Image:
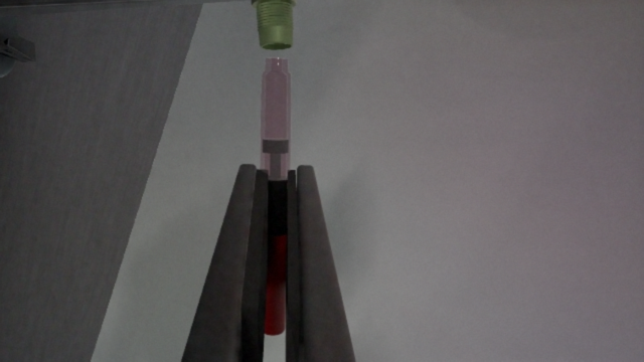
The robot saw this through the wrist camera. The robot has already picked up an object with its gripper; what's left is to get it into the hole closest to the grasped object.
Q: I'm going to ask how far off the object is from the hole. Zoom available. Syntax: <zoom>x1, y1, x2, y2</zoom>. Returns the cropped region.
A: <zoom>160, 20, 350, 210</zoom>
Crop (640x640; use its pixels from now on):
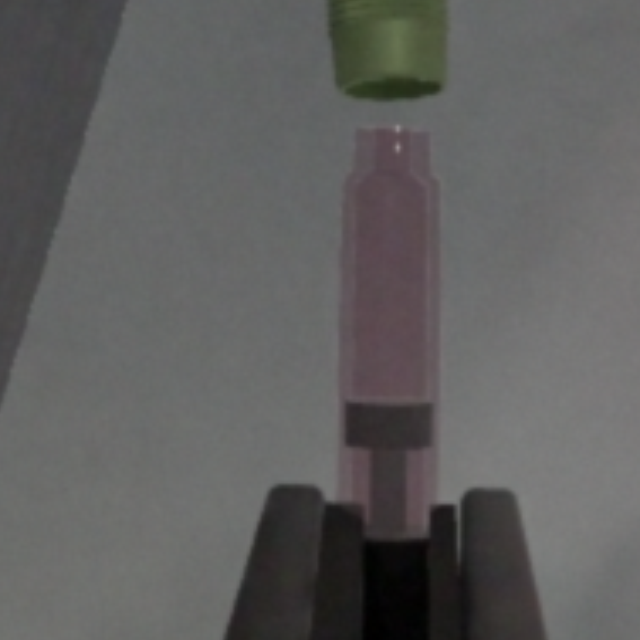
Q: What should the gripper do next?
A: Tilt the object's tail end 4° to the right and 8° nearer to the camera, pivoting on its leading end. Move the object 3.0 mm further from the camera. Then push it straight in.
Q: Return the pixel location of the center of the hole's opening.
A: (392, 89)
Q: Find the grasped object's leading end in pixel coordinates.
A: (393, 128)
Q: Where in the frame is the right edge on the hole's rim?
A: (441, 87)
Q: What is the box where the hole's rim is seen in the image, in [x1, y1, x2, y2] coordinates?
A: [344, 78, 440, 100]
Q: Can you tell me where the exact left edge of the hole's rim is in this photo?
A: (343, 91)
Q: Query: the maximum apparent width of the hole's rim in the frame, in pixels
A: 97
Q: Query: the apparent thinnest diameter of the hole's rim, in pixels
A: 21
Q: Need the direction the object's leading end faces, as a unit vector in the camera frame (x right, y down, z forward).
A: [0.03, -0.98, -0.17]
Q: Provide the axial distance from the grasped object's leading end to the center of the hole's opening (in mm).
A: 3.4
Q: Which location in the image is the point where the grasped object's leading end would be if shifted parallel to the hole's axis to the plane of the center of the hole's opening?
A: (390, 80)
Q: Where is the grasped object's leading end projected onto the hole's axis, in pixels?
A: (395, 136)
